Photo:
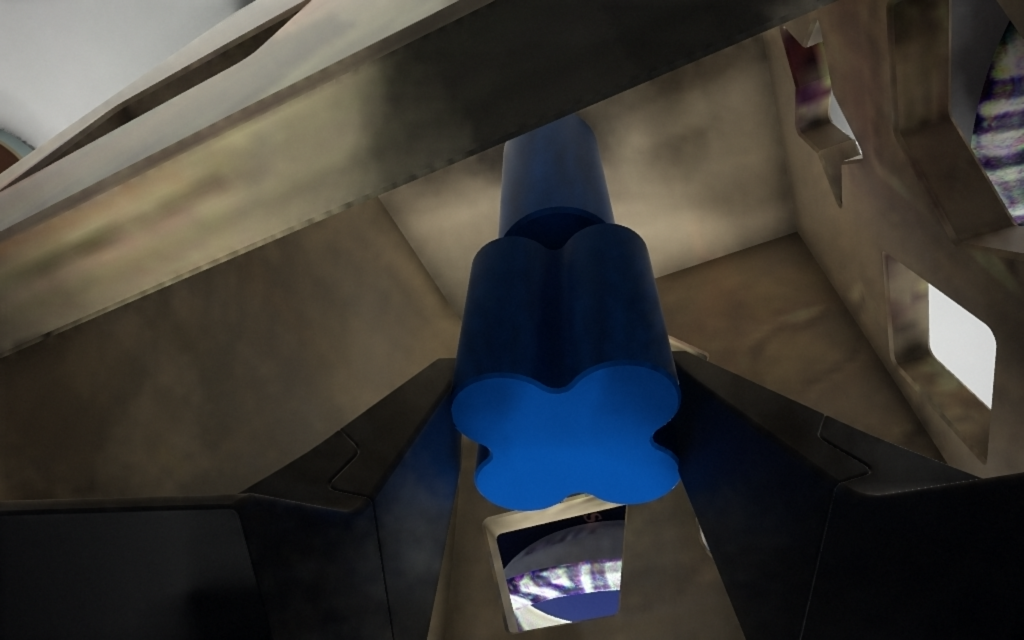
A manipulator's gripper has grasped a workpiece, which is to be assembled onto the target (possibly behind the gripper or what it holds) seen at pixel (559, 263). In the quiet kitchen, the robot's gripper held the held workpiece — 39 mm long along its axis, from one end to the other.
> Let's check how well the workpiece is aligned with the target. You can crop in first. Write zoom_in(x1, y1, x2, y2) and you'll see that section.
zoom_in(410, 150, 750, 490)
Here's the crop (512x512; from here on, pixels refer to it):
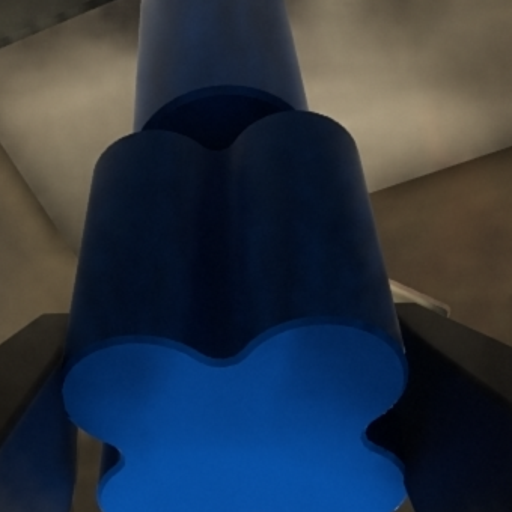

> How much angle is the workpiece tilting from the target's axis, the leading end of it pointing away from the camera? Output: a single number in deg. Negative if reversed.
0.6

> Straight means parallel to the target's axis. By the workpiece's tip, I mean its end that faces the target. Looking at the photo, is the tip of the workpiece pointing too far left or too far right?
It's pointing too far right.

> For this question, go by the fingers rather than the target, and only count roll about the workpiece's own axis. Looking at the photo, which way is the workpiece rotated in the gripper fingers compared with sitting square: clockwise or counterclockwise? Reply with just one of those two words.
counterclockwise

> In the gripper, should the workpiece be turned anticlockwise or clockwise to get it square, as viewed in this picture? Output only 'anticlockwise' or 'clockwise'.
clockwise

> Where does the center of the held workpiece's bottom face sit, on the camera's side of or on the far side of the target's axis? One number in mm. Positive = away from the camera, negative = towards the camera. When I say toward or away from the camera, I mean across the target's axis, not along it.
0.5

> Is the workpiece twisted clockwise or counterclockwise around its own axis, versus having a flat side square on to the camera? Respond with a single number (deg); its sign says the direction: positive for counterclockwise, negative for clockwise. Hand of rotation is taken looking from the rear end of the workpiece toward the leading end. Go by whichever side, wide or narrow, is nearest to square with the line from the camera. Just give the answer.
5.9

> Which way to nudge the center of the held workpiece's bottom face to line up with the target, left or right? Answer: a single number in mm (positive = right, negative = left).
-0.5

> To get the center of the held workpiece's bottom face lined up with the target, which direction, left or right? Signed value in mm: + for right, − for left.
-0.5

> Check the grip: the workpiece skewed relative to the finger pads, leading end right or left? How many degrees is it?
3.6° right

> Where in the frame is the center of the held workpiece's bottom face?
(232, 227)

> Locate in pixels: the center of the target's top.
(224, 171)

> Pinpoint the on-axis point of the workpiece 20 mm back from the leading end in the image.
(236, 324)

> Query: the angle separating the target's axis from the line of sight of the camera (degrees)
35.2

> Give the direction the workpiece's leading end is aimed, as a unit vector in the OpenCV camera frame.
[0.04, -0.64, 0.77]

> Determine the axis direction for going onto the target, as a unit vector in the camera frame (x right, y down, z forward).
[0.02, -0.65, 0.76]

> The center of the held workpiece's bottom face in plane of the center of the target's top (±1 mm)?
No

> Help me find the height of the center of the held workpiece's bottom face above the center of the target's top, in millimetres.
13.2

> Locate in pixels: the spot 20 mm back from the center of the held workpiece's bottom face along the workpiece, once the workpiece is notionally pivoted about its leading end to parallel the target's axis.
(240, 325)

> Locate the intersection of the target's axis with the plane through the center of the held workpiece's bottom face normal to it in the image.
(228, 224)

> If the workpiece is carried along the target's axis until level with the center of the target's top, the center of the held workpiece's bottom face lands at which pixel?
(228, 173)
